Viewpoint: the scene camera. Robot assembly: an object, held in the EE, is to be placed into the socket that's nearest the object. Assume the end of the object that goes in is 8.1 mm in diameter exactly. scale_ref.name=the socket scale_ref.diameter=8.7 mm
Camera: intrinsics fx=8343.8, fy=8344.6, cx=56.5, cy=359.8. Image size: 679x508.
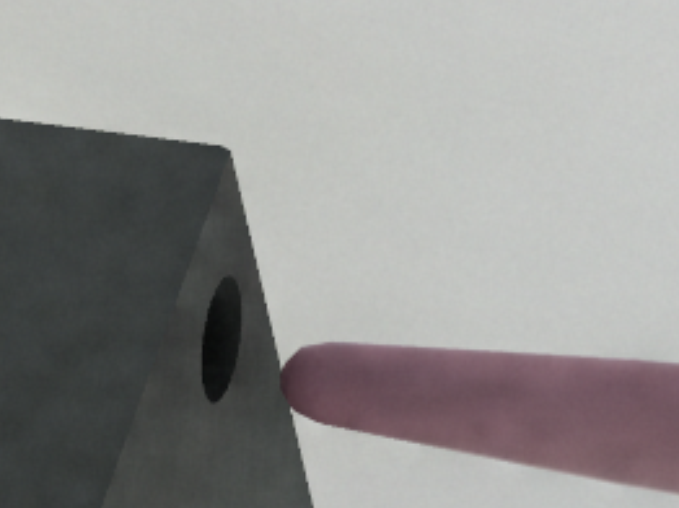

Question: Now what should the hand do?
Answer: Move the object 2.0 mm toward the top of the picture and 6.8 mm toward the viewer. Then guide it straight in.
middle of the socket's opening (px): (221, 339)
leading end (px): (285, 377)
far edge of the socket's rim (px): (240, 342)
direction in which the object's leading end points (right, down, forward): [-0.94, -0.12, 0.33]
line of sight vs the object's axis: 72.4°
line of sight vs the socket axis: 73.3°
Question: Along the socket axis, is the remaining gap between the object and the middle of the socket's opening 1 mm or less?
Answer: no
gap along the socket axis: 2.9 mm
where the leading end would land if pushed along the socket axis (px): (246, 371)
